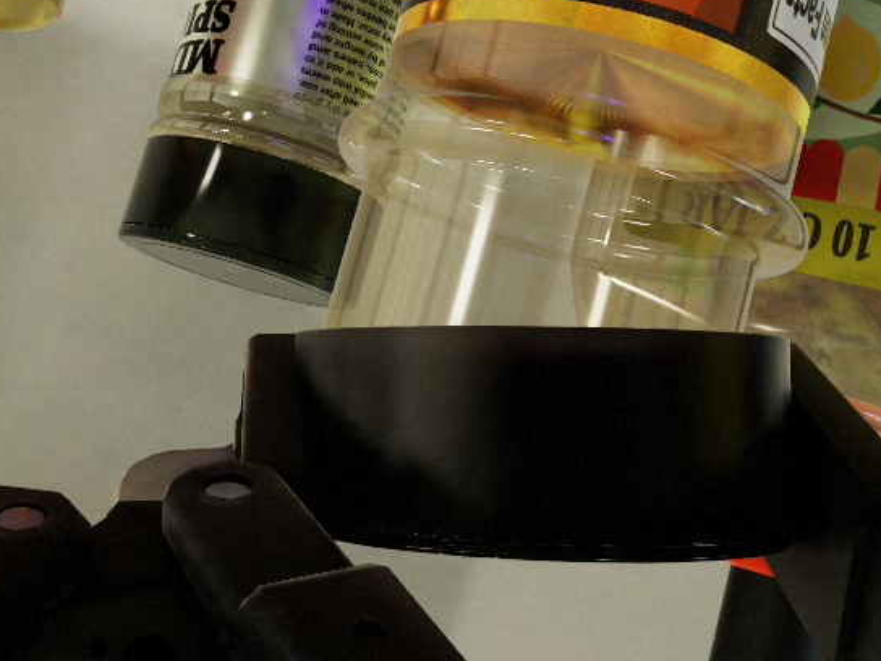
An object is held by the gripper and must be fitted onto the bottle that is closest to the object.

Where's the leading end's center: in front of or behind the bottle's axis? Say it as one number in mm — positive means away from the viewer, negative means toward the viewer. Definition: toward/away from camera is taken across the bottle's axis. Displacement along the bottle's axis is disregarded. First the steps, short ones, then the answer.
Leading end at (533, 336), bottle at (556, 221)
Gap along the axis ≈ 14.0 mm
Pushed straight on, it lands at (563, 222)
Its miss has a component of 0.9 px toward the viewer
Scale that way ≈ 1.75 px/mm
Offset = 0.9 / 1.75 = 0.5 mm
=> -0.5

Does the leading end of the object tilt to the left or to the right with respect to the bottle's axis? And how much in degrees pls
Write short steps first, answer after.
Leading end at (533, 336)
20 mm back along its center line: (534, 511)
If it were straight, that would be at (489, 504)
The difference has a component of 45.7 px to the right
At about 8.97 px/mm, that's 45.7 / 8.97 = 5.1 mm
Its tail end leans asin(5.1 / 20) = 15° that way, so its leading end points to the left
=> 15° left

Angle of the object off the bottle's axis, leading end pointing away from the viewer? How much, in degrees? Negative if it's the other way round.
-5
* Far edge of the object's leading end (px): (526, 344)
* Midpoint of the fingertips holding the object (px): (510, 401)
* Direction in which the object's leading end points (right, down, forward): [0.02, -0.99, 0.12]
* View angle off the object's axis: 88°
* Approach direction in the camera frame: [0.28, -0.95, 0.15]
